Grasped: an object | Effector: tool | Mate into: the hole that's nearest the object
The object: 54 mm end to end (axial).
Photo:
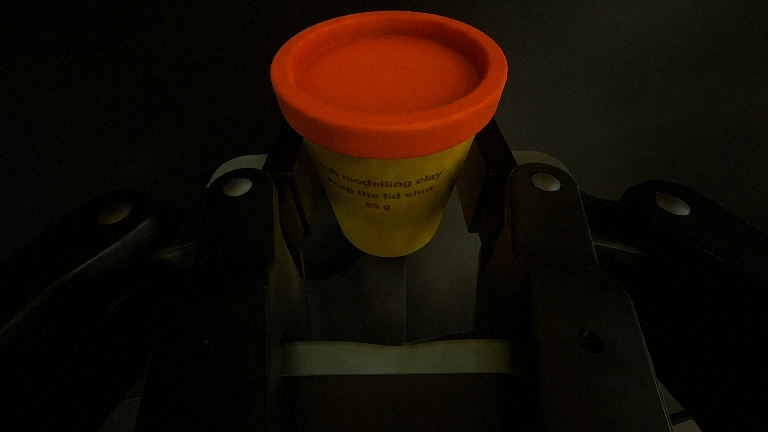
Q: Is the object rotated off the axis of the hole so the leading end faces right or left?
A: left

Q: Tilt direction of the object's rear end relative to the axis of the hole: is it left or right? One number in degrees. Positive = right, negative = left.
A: 3

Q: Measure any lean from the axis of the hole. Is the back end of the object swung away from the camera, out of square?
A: Yes

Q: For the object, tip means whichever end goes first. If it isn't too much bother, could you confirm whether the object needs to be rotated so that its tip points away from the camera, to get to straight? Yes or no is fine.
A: Yes
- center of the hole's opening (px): [319, 224]
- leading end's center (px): [389, 211]
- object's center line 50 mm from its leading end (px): [387, 74]
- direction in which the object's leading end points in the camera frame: [0.02, 0.60, 0.80]
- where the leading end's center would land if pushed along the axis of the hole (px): [389, 222]
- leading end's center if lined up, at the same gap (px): [314, 214]
